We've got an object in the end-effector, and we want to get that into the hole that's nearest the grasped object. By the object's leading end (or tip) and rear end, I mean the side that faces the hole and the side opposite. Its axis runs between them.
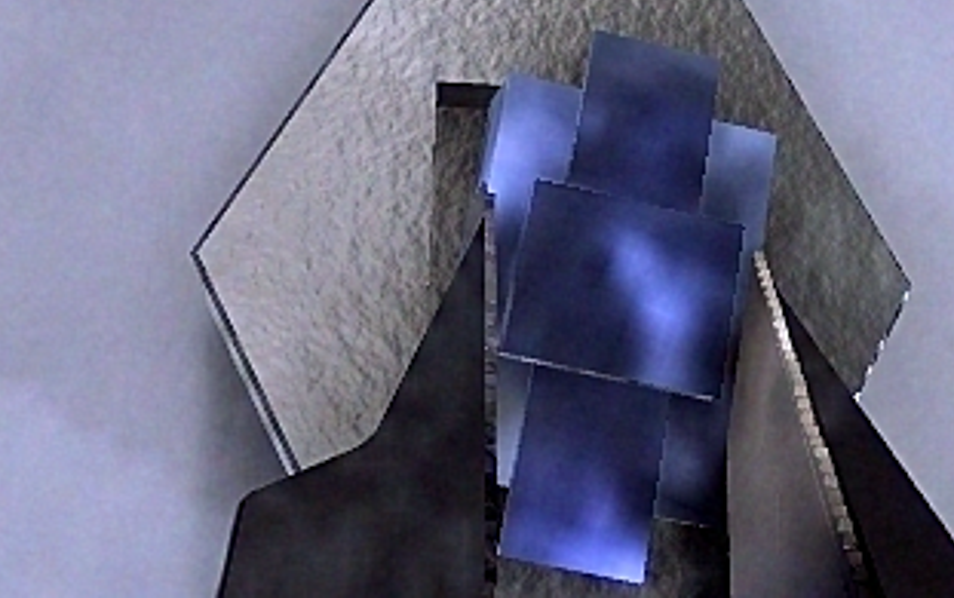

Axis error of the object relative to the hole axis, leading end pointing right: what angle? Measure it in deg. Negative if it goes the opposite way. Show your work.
Leading end at [584, 305]
10 mm back along its center line: [617, 291]
If it were straight, that would be at [615, 287]
The difference has a component of 2.0 px right
At about 15.11 px/mm, that's 2.0 / 15.11 = 0.1 mm
Its rear end leans asin(0.1 / 10) = 1° that way, so its leading end points left
=> -1

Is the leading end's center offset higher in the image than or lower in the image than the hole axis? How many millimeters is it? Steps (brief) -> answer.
Leading end at [584, 305], hole at [566, 269]
Gap along the axis ≈ 1.2 mm
Pushed straight in, it lands at [580, 308]
Its miss has a component of 38.3 px down in the image
Scale that way ≈ 14.04 px/mm
Offset = 38.3 / 14.04 = 2.7 mm
=> lower, 2.7 mm

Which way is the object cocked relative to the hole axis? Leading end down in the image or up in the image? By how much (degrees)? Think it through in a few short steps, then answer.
Leading end at [584, 305]
10 mm back along its center line: [617, 291]
If it were straight, that would be at [615, 287]
The difference has a component of 4.0 px down in the image
At about 15.67 px/mm, that's 4.0 / 15.67 = 0.3 mm
Its rear end leans asin(0.3 / 10) = 2° that way, so its leading end points up in the image
=> up, 2°

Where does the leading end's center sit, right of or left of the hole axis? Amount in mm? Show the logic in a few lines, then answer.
Leading end at [584, 305], hole at [566, 269]
Gap along the axis ≈ 1.2 mm
Pushed straight in, it lands at [580, 308]
Its miss has a component of 14.1 px right
Scale that way ≈ 13.61 px/mm
Offset = 14.1 / 13.61 = 1.0 mm
=> right, 1.0 mm

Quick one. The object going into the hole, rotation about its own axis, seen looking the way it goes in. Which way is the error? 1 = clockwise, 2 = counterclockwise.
1
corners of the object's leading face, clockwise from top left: [490, 101], [736, 159], [684, 523], [415, 468]
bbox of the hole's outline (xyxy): [420, 80, 703, 469]
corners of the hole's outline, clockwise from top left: [436, 80], [696, 97], [703, 469], [420, 461]
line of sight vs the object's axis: 14°
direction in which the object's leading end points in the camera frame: [-0.18, 0.30, 0.94]
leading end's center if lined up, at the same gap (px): [569, 266]
